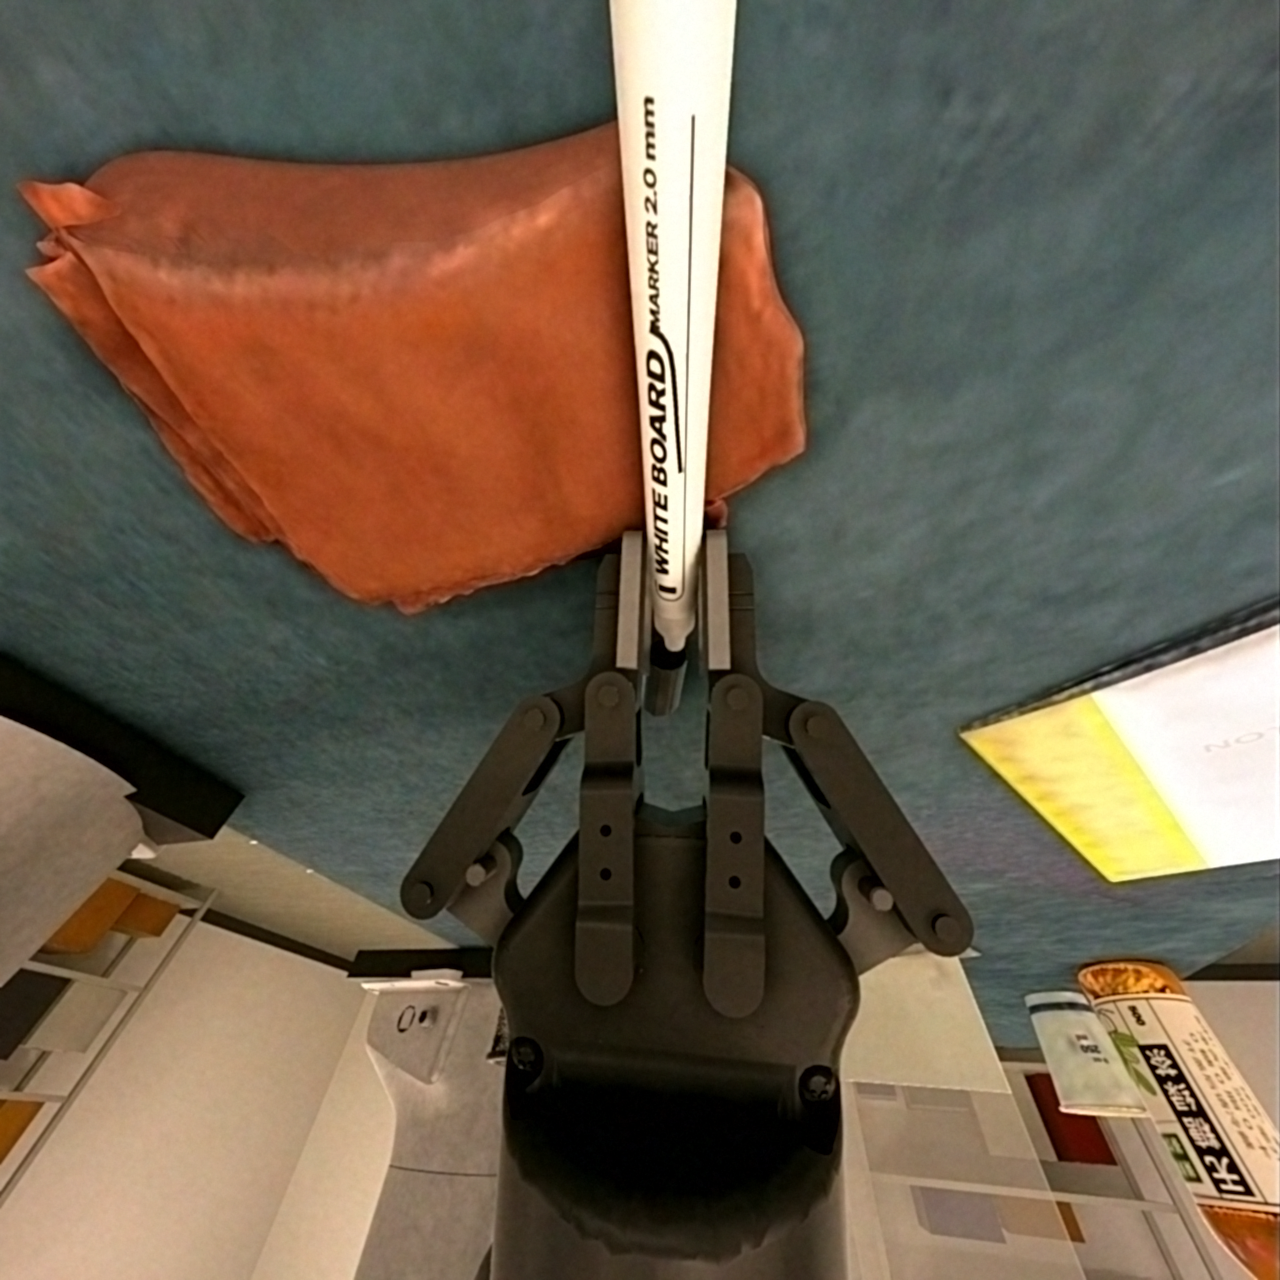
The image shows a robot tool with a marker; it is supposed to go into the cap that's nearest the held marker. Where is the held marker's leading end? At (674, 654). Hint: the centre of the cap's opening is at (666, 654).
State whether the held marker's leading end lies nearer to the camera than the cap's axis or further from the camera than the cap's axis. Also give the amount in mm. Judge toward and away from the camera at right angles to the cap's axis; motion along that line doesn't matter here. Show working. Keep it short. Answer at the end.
Leading end at (674, 654), cap at (666, 654)
Gap along the axis ≈ 3.5 mm
Pushed straight in, it lands at (673, 660)
Its miss has a component of 5.2 px nearer to the camera
Scale that way ≈ 2.18 px/mm
Offset = 5.2 / 2.18 = 2.4 mm
So: nearer, 2.4 mm
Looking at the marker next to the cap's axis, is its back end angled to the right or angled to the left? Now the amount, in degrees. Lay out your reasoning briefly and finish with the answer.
Leading end at (674, 654)
50 mm back along its center line: (674, 539)
If it were straight, that would be at (695, 537)
The difference has a component of 20.2 px to the left
At about 3.76 px/mm, that's 20.2 / 3.76 = 5.4 mm
Its back end leans asin(5.4 / 50) = 6° that way, so its leading end points to the right
So: left, 6 degrees
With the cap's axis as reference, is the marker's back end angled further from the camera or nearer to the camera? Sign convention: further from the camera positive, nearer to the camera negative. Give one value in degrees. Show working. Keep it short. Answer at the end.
If it were straight, the marker would be seen about 39° from end-on
It's seen about 38° from end-on
Its back end leans 39 - 38 = 1° nearer to the camera, so its leading end points further from the camera
So: -1
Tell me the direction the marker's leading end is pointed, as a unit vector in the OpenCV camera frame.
[0.06, 0.64, 0.77]
